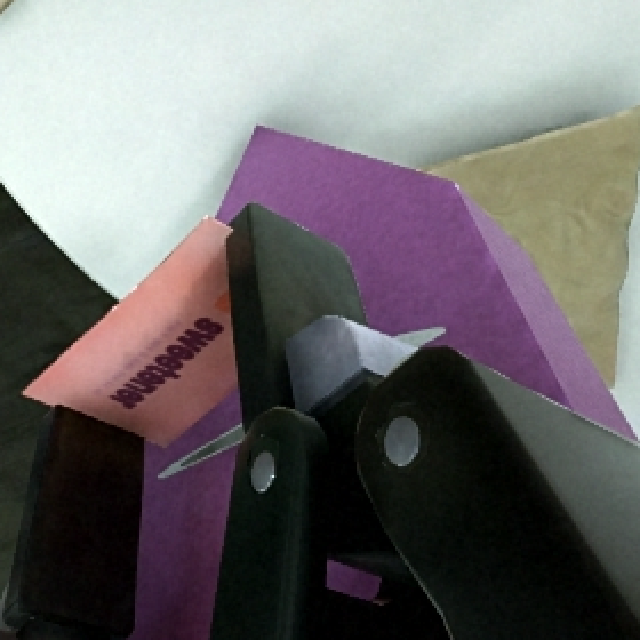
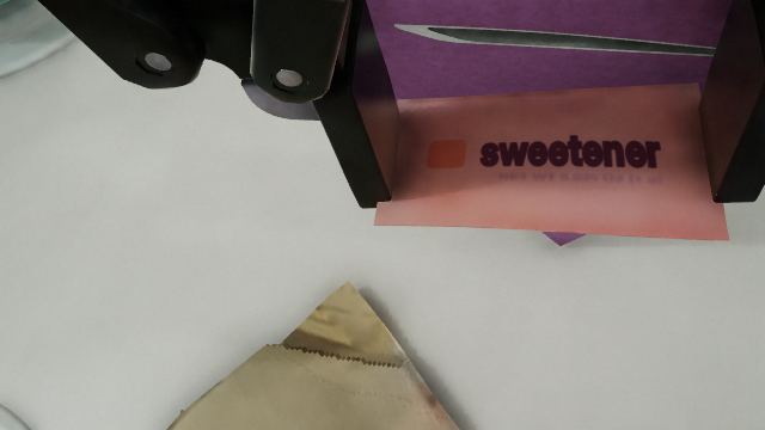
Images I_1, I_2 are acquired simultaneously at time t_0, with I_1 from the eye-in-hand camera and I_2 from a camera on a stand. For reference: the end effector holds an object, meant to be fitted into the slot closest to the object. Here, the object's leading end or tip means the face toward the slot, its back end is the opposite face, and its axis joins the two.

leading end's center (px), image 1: (248, 379)
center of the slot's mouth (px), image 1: (283, 411)
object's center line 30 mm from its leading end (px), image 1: (118, 323)
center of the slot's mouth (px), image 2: (571, 40)
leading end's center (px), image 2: (541, 89)
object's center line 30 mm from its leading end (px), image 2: (543, 216)
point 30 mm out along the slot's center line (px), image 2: (551, 158)
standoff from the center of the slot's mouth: 15.0 mm
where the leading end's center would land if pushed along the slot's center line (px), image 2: (551, 32)
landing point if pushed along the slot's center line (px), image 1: (299, 413)

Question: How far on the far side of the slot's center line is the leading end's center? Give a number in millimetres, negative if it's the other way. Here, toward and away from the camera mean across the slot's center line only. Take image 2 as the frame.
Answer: -1.9

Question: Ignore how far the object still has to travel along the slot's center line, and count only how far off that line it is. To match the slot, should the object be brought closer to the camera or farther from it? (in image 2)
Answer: Farther

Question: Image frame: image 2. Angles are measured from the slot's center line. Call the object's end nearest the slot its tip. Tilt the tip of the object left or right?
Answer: Right

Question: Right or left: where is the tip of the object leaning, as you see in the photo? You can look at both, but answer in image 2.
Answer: left

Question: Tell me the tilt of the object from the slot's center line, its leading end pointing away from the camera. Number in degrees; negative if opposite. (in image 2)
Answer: 4

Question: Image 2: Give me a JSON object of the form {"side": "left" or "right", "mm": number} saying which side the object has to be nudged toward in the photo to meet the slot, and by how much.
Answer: {"side": "right", "mm": 4.3}

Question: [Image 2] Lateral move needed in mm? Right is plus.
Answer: 4.3 mm
